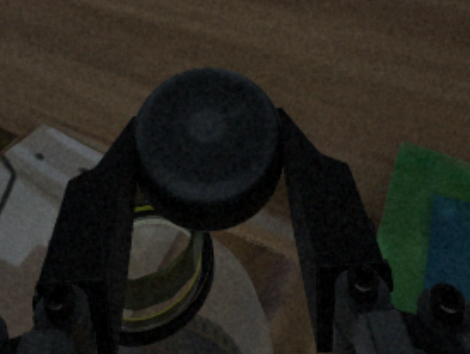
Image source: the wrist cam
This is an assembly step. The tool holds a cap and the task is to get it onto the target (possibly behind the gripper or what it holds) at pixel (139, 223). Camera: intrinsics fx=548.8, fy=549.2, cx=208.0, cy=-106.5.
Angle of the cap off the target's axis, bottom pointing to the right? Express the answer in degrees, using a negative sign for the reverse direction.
+1
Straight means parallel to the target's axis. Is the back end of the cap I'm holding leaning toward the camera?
Yes.
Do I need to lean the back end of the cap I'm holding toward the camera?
No.
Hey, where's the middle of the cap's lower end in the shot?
(208, 152)
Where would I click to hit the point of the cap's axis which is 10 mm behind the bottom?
(207, 132)
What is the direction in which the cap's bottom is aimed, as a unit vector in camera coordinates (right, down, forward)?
[0.04, 0.80, 0.59]
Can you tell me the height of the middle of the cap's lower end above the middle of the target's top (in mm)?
23
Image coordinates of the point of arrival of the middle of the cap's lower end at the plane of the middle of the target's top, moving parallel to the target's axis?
(214, 215)
